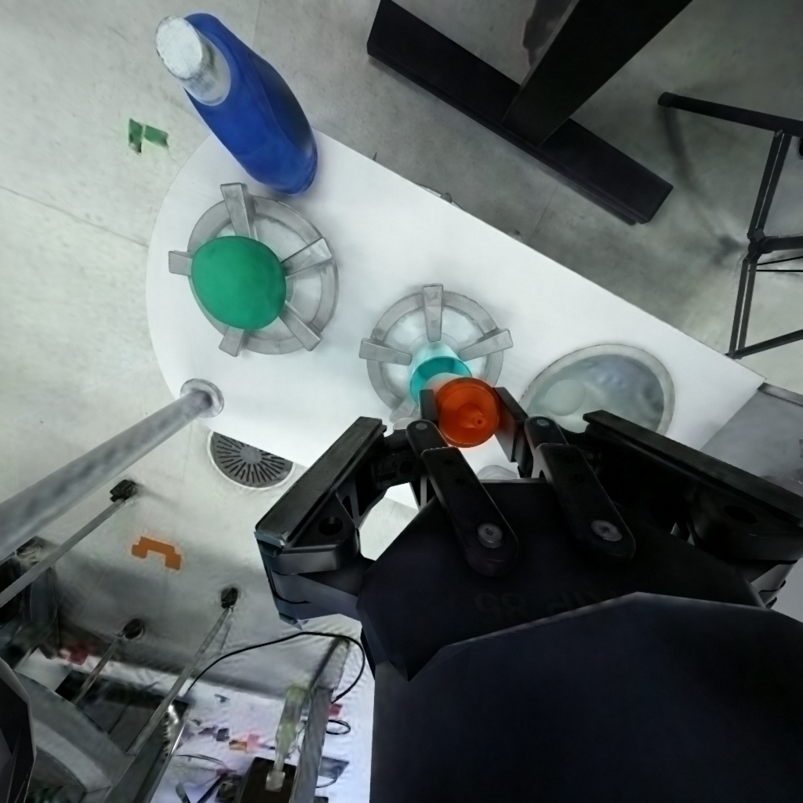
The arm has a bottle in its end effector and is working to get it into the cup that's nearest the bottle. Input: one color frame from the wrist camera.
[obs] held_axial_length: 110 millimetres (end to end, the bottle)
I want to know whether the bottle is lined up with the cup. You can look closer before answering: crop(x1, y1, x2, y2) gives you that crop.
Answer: crop(320, 350, 580, 610)
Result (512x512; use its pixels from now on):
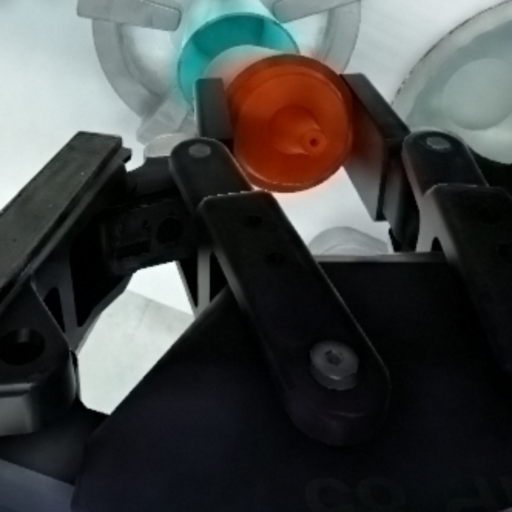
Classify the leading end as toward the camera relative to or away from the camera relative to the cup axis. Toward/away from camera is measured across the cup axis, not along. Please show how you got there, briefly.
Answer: Leading end at (246, 90), cup at (239, 73)
Gap along the axis ≈ 4.7 mm
Pushed straight in, it lands at (244, 86)
Its miss has a component of 13.4 px away from the camera
Scale that way ≈ 2.39 px/mm
Offset = 13.4 / 2.39 = 5.6 mm
Final answer: away
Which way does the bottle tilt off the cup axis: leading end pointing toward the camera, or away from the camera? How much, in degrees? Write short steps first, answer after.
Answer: Leading end at (246, 90)
50 mm back along its center line: (261, 116)
If it were straight, that would be at (263, 152)
The difference has a component of 32.9 px toward the camera
At about 2.92 px/mm, that's 32.9 / 2.92 = 11.3 mm
Its rear end leans asin(11.3 / 50) = 13° that way, so its leading end points away from the camera
Final answer: away, 13°
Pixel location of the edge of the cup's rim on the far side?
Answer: (254, 125)
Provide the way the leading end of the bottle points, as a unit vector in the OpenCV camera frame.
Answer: [0.04, -0.17, 0.98]
